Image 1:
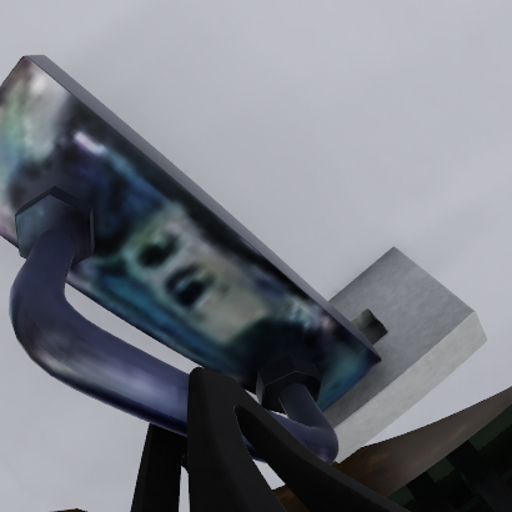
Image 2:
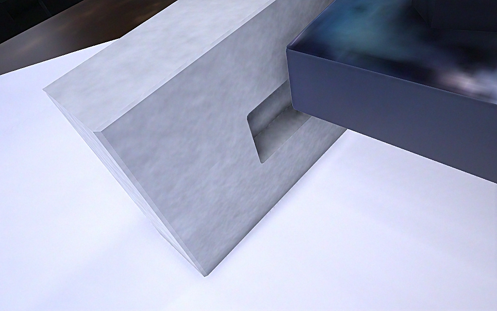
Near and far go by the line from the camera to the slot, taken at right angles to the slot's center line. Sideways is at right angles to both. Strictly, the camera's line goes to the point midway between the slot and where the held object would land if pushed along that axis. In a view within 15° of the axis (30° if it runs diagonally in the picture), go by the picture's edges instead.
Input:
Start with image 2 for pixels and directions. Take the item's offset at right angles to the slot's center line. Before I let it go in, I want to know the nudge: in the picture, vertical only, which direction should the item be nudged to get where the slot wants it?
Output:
Down
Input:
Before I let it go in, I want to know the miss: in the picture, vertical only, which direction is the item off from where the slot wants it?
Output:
Up
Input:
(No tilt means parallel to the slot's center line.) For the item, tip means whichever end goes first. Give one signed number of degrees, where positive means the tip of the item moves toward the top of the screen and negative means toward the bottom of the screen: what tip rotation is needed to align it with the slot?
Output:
4
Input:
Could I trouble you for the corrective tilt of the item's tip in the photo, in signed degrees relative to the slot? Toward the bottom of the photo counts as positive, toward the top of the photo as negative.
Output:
-4°
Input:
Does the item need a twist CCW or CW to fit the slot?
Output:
It needs a 3° twist CCW.
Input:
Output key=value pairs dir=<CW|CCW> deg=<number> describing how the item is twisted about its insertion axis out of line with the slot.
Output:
dir=CW deg=3
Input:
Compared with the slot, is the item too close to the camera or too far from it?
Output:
Too close
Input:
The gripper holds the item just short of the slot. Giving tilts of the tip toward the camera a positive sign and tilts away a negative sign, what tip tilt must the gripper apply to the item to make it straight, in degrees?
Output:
-6°
